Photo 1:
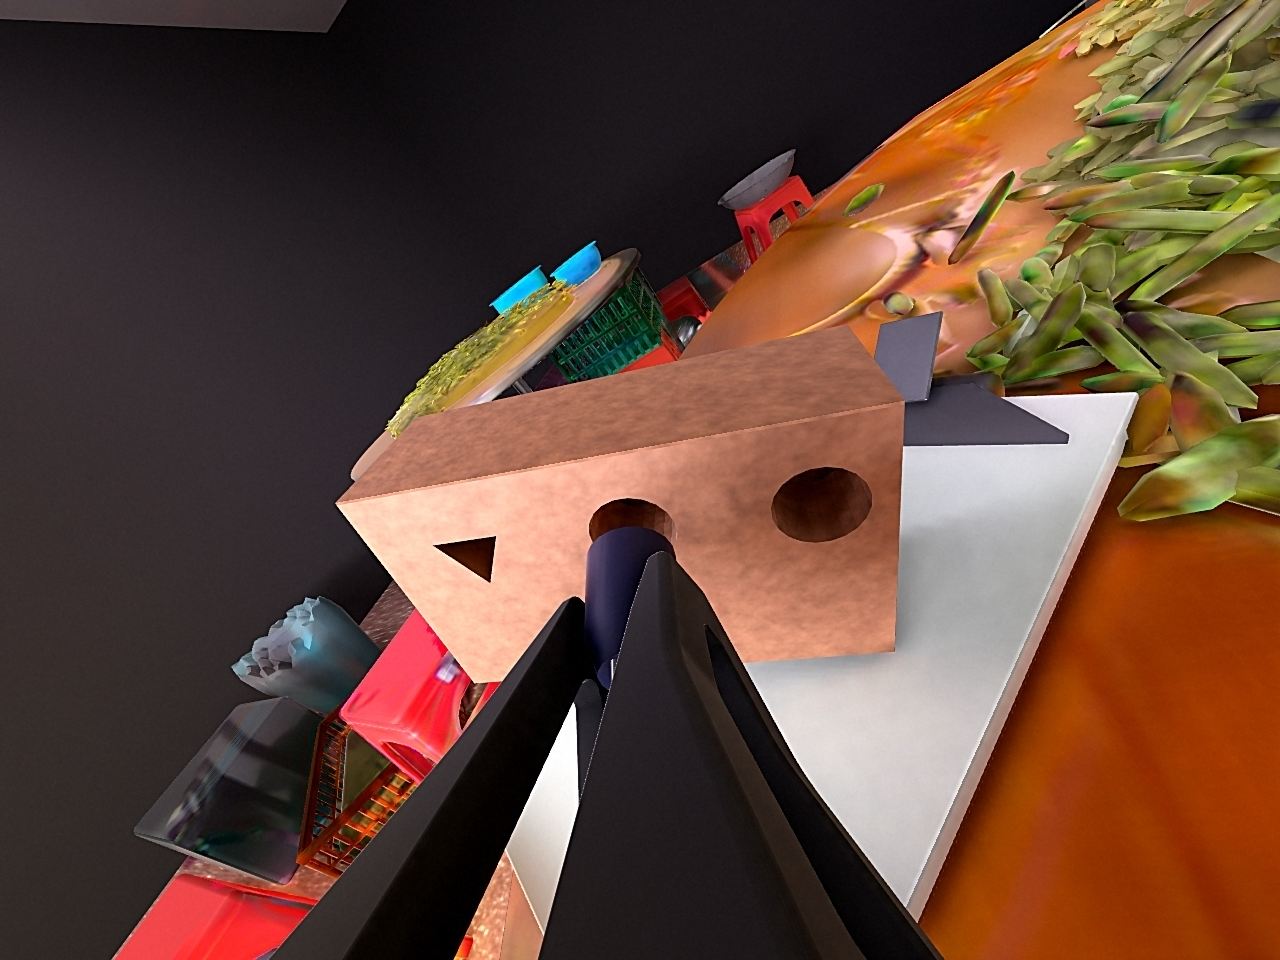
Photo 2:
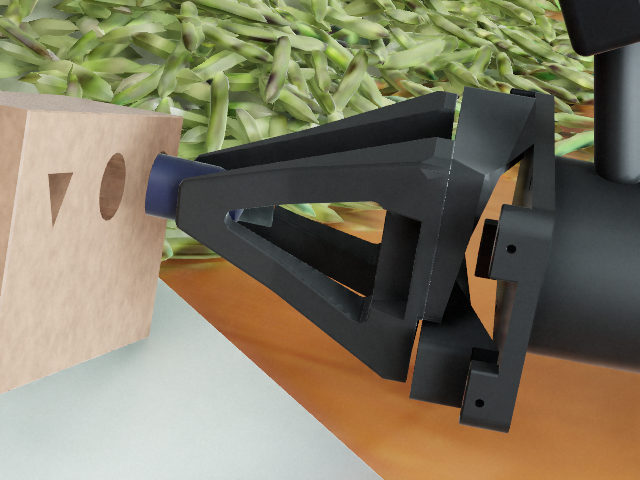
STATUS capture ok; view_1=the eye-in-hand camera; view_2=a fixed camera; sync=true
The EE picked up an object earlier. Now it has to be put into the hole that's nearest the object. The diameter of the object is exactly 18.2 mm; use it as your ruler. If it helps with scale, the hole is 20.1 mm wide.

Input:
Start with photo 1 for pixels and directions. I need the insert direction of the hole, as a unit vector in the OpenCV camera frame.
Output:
[0.09, -0.58, 0.81]
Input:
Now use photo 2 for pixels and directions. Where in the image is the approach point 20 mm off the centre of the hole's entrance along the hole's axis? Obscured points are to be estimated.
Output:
[177, 198]
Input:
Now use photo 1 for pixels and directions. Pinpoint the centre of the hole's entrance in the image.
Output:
[632, 533]
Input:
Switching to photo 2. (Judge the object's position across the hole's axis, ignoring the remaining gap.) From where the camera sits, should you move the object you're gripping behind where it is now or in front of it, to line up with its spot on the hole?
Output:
In front
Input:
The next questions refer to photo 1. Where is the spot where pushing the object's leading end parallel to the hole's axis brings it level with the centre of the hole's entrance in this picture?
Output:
[636, 523]
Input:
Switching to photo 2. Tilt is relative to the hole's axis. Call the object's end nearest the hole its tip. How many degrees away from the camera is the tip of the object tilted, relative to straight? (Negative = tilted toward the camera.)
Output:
-8°
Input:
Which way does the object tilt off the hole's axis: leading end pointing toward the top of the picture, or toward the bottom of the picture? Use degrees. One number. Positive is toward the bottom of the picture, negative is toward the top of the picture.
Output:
-1
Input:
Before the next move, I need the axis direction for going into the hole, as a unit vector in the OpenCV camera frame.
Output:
[-0.96, -0.18, 0.20]
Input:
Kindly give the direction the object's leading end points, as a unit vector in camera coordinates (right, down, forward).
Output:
[-0.98, -0.21, 0.06]
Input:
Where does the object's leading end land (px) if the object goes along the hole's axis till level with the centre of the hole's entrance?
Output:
[116, 177]
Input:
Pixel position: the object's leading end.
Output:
[153, 184]
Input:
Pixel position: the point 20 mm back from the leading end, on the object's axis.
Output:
[220, 198]
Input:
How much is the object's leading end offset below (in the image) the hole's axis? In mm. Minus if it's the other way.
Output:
-2.9
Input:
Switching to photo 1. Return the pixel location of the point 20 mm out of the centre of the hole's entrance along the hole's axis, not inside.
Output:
[622, 602]
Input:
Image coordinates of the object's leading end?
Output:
[630, 560]
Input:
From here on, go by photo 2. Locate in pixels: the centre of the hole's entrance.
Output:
[112, 186]
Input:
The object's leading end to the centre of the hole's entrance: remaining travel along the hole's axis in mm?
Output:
11.6 mm
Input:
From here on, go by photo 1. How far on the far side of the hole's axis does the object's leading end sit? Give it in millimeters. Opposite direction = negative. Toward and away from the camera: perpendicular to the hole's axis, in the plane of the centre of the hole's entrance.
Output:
-3.2
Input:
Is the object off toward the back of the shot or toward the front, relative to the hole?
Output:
Toward the front
